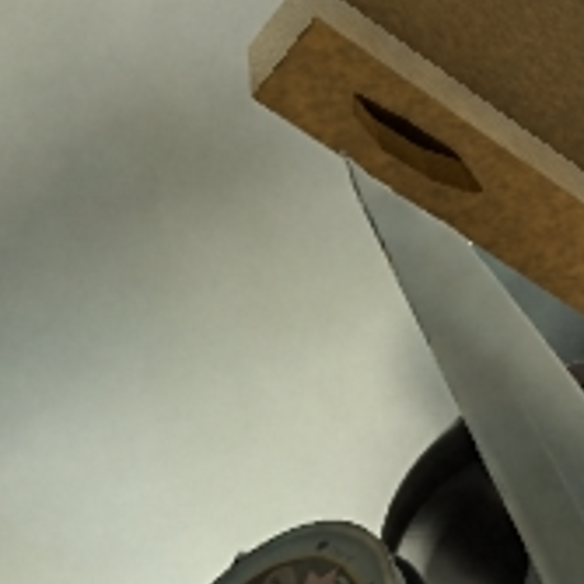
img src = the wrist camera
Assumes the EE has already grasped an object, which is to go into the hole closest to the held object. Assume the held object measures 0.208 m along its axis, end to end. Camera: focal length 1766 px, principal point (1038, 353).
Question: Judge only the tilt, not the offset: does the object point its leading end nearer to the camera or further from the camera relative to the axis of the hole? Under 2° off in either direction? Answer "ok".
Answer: Nearer
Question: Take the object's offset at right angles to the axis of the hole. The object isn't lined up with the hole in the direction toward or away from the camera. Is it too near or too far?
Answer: Too near
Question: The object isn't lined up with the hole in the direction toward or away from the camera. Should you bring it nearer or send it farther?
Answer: Farther
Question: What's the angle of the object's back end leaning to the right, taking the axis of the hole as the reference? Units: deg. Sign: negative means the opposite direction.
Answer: 4
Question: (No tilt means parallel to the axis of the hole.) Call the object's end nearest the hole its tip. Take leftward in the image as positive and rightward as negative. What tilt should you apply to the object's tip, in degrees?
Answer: -4°
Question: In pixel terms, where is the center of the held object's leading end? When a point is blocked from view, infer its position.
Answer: (402, 199)
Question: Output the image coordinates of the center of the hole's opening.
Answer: (415, 148)
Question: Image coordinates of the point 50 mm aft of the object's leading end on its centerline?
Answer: (523, 414)
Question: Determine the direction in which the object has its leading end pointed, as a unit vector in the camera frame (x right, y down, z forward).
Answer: [-0.47, -0.41, 0.78]
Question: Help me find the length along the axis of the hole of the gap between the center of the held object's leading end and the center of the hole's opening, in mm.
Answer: 24.6 mm
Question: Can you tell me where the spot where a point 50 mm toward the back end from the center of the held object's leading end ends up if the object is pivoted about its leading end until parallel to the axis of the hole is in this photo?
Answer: (461, 390)
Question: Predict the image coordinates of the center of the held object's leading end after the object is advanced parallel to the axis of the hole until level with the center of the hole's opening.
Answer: (382, 135)
